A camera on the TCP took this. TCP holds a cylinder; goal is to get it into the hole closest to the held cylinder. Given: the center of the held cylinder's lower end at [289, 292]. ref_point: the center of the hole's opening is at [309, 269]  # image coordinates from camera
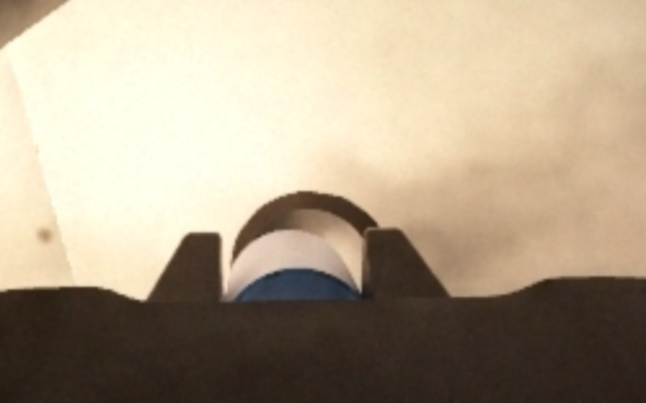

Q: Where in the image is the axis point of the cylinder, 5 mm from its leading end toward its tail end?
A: [290, 296]

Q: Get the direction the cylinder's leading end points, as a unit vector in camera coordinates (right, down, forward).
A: [0.06, -0.10, 0.99]

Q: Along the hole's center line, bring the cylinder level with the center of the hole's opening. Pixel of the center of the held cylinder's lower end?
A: [301, 258]

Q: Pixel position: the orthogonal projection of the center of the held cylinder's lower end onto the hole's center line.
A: [298, 303]

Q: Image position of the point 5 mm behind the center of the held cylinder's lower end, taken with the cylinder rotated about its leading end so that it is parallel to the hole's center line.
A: [285, 303]

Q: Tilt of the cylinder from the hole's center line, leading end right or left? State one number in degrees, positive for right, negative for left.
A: -3

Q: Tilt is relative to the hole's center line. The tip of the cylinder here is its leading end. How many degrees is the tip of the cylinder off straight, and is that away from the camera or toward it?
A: 12°, away from the camera

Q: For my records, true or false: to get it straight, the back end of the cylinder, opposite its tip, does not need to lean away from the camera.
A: False

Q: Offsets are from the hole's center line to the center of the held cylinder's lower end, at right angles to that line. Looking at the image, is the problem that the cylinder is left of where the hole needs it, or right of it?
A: It's left of it.

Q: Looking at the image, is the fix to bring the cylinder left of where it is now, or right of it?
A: The fix is to bring it right.
